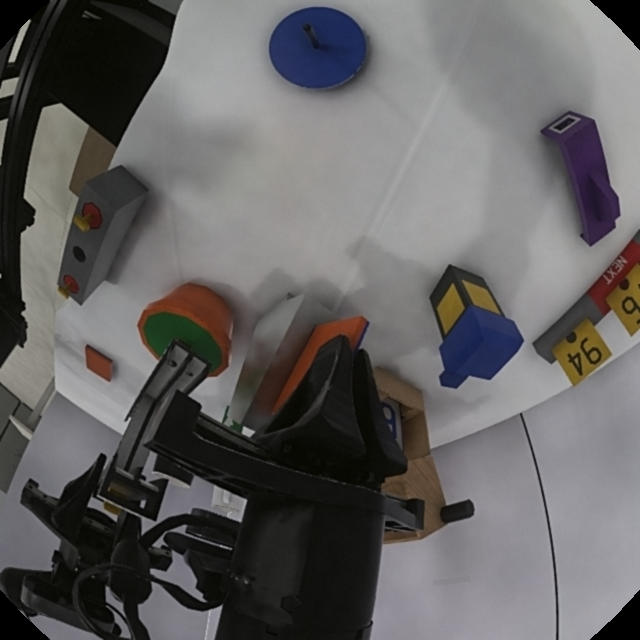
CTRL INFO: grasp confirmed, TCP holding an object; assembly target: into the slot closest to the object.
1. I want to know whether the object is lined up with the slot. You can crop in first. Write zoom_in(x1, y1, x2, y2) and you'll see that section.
zoom_in(190, 290, 400, 500)
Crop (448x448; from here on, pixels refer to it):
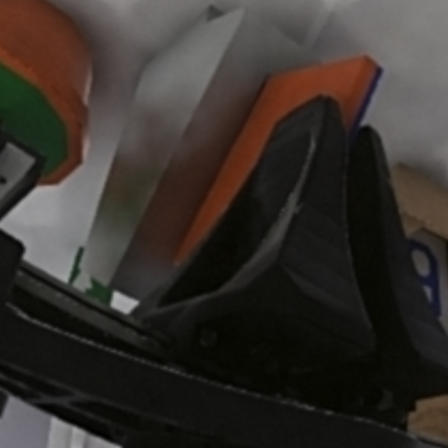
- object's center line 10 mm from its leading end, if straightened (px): (247, 171)
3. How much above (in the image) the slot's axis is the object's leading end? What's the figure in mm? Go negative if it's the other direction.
2.9
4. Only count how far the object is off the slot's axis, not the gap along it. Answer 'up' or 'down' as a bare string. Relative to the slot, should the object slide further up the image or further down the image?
down
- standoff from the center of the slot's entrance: 0.3 mm
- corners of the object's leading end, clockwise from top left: (269, 75), (286, 88), (192, 273), (172, 261)
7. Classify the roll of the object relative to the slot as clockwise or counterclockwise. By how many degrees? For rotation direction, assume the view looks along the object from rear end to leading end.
clockwise, 2 deg
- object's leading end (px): (232, 170)
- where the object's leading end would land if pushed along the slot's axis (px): (231, 170)
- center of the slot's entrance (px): (230, 179)
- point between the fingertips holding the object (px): (323, 132)
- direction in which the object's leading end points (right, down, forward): [-0.55, 0.14, 0.83]
